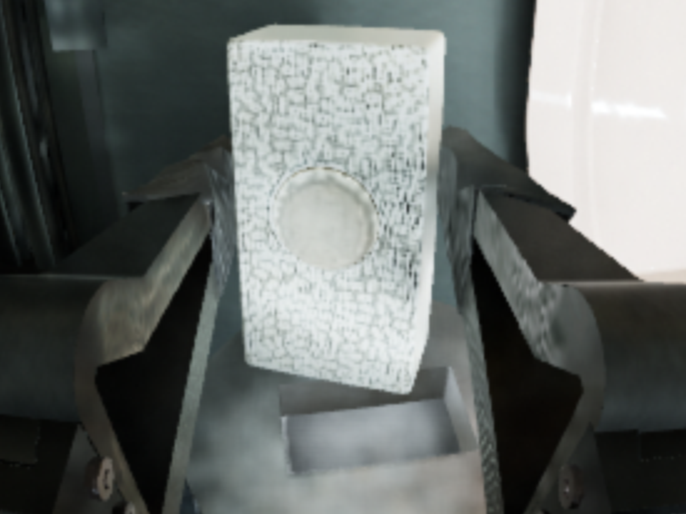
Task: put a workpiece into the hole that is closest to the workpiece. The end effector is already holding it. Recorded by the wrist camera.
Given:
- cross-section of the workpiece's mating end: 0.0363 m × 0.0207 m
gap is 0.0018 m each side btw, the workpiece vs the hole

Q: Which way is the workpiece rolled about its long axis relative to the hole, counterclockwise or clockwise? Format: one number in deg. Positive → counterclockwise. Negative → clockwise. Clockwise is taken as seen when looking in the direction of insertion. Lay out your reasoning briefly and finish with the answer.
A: Across its leading end, its midline runs from (261, 340) to (419, 367)
Matched to the hole, that would run from (256, 359) to (417, 347)
So it's rolled about 25° clockwise
Final answer: -25
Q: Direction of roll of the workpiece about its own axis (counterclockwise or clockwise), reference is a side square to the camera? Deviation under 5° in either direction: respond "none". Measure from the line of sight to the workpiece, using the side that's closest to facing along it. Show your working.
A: Across its leading end, its midline runs from (261, 340) to (419, 367)
Square to the camera, that would run from (256, 352) to (420, 354)
So it's rolled about 15° clockwise
Final answer: clockwise
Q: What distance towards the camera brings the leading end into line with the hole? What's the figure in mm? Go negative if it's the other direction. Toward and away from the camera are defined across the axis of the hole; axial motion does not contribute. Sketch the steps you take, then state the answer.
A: Leading end at (338, 354), hole at (375, 417)
Gap along the axis ≈ 6.3 mm
Pushed straight in, it lands at (337, 372)
Its miss has a component of 43.1 px away from the camera
Scale that way ≈ 3.47 px/mm
Offset = 43.1 / 3.47 = 12.4 mm
Final answer: 12.4
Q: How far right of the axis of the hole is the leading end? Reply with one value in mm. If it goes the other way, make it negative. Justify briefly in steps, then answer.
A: Leading end at (338, 354), hole at (375, 417)
Gap along the axis ≈ 6.3 mm
Pushed straight in, it lands at (337, 372)
Its miss has a component of 40.1 px left
Scale that way ≈ 4.54 px/mm
Offset = 40.1 / 4.54 = 8.8 mm
Final answer: -8.8
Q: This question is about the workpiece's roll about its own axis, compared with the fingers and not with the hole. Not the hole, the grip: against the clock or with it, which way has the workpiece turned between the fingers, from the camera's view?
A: with
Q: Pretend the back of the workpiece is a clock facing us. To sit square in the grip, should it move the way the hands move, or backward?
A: It should move backward, 15°.
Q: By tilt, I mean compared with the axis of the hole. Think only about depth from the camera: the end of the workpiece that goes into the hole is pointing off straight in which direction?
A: Toward the camera
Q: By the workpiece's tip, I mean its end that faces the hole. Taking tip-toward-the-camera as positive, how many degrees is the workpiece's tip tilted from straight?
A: 11 degrees
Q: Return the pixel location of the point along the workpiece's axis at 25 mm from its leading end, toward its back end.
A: (340, 253)
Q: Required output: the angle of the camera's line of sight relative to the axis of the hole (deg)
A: 38
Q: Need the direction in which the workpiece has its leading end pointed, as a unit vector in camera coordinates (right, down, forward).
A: [0.02, 0.92, 0.39]
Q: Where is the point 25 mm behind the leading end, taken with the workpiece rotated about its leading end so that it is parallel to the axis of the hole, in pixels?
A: (339, 266)
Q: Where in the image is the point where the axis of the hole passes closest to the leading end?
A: (377, 399)
